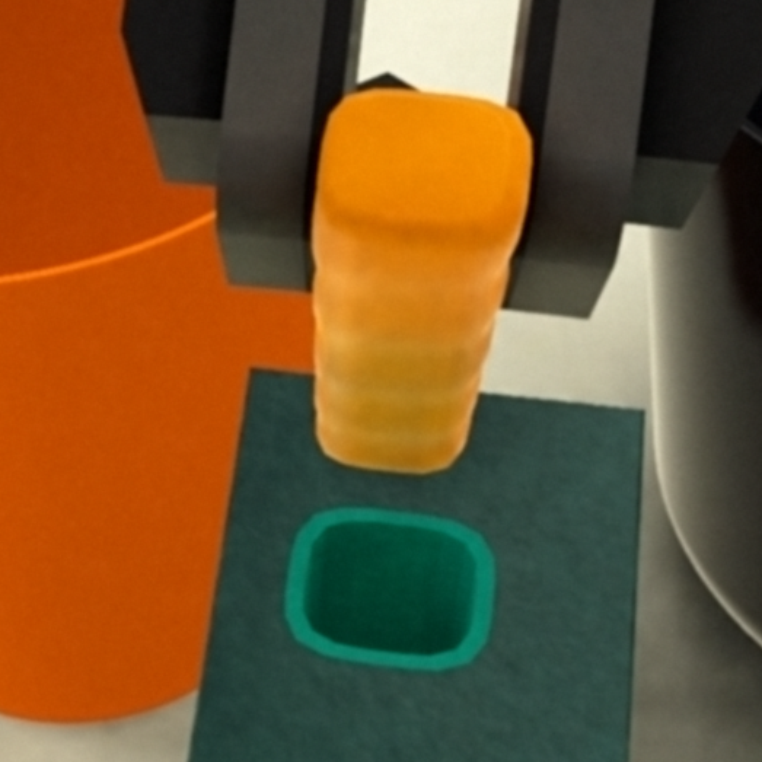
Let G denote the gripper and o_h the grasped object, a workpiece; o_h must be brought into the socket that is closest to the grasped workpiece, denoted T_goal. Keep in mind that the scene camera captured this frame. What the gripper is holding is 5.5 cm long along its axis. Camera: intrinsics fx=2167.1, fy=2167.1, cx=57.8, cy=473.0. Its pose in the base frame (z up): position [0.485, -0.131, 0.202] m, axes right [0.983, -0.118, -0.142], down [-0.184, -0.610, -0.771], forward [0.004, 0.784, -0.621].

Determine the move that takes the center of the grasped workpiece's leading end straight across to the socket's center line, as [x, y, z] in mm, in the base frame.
[2.9, 3.1, 1.0]
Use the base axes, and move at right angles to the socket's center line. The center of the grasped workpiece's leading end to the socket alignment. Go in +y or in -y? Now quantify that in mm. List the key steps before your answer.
Move right ≈ 1.7 mm, along [0.94, -0.31, -0.14]
Move away from the camera ≈ 4.0 mm, along [0.34, 0.89, 0.31]
y: 1.7 × -0.31 + 4.0 × 0.89 = 3.0 mm
=> +y, 3.0 mm
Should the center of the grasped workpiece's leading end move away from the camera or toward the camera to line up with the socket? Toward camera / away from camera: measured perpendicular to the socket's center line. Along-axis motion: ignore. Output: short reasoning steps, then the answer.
Leading end at [390, 417], socket at [390, 586]
Gap along the axis ≈ 34.3 mm
Pushed straight in, it lands at [367, 623]
Its miss has a component of 38.9 px toward the camera
Scale that way ≈ 9.66 px/mm
Offset = 38.9 / 9.66 = 4.0 mm
=> Away
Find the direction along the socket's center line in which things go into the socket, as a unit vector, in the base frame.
[-0.03, 0.34, -0.94]
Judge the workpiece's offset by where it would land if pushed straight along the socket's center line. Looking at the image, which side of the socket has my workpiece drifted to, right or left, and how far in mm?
Left, 1.7 mm
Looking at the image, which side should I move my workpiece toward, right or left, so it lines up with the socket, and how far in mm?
Right, 1.7 mm
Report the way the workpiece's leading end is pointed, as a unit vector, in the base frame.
[0.08, 0.61, -0.79]
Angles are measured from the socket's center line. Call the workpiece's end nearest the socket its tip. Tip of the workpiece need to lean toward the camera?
Yes
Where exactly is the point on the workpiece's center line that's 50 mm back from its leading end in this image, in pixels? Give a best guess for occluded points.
[417, 190]
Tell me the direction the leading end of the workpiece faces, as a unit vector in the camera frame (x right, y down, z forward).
[0.12, 0.23, 0.97]
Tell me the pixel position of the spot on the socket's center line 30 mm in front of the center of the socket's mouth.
[413, 407]
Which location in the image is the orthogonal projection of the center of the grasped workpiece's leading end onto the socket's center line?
[417, 377]
